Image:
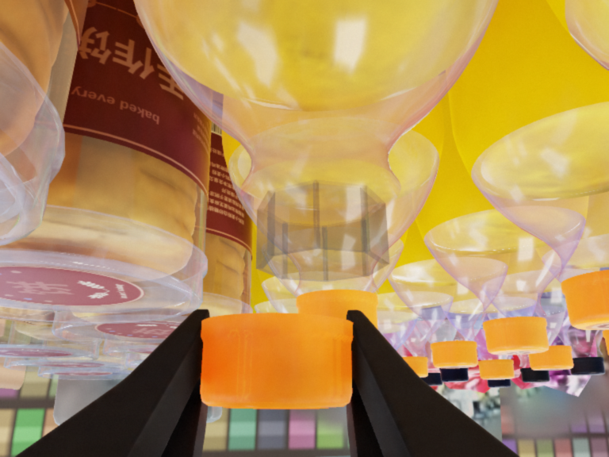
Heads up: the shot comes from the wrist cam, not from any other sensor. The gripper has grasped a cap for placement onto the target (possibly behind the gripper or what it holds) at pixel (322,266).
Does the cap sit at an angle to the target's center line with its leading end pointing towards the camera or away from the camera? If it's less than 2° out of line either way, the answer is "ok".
ok
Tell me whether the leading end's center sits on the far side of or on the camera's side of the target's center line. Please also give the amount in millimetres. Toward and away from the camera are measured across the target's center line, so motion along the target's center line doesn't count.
far side, 10.2 mm
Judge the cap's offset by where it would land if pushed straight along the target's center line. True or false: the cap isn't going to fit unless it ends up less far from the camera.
True
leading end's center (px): (278, 324)
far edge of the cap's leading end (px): (280, 333)
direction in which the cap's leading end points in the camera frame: [0.01, -0.95, 0.31]
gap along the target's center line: 9.7 mm
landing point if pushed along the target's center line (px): (278, 279)
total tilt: 2°
